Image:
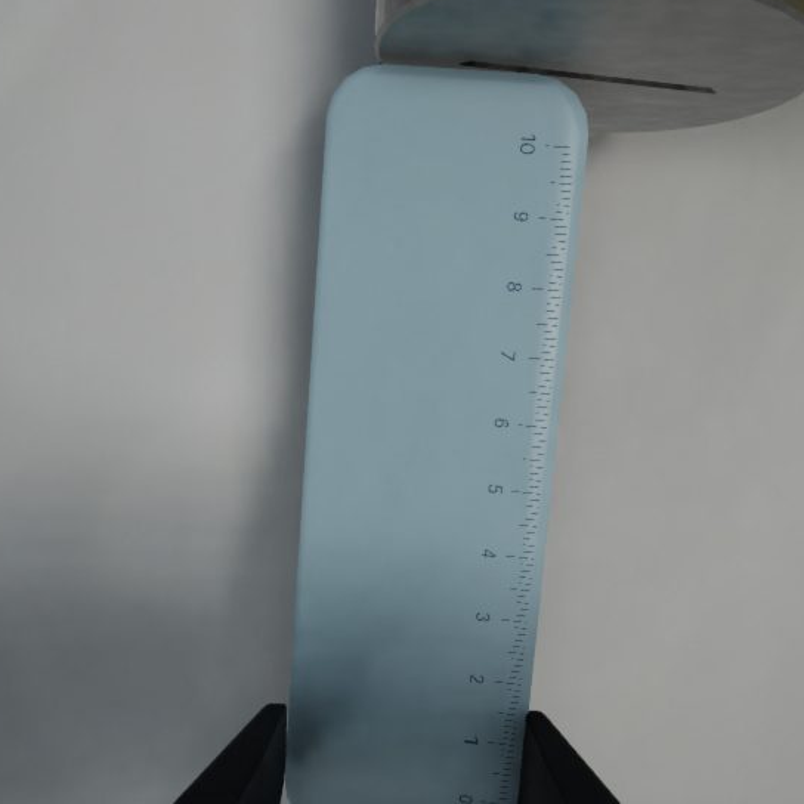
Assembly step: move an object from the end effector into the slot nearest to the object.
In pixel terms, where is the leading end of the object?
(460, 68)

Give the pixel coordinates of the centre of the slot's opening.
(591, 77)

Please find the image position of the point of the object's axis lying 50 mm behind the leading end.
(431, 415)

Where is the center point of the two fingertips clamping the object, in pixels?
(404, 738)

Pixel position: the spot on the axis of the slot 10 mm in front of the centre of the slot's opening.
(585, 147)

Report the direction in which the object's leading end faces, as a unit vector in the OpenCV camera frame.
[0.09, -0.99, -0.11]

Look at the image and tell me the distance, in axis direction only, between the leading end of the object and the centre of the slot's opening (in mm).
1.2 mm

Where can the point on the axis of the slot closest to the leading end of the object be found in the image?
(590, 85)

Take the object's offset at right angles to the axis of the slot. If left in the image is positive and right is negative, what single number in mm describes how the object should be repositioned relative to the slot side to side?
-18.9 mm

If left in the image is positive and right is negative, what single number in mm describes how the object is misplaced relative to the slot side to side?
+18.9 mm

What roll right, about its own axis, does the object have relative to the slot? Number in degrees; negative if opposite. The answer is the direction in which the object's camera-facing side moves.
-10

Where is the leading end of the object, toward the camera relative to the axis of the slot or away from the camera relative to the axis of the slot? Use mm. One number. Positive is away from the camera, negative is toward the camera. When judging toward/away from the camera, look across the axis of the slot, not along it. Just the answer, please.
-3.9

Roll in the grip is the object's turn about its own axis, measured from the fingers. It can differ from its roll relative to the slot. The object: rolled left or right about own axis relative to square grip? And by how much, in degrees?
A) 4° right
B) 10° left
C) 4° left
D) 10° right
B

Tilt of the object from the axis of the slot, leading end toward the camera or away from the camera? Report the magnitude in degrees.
Toward, 1°
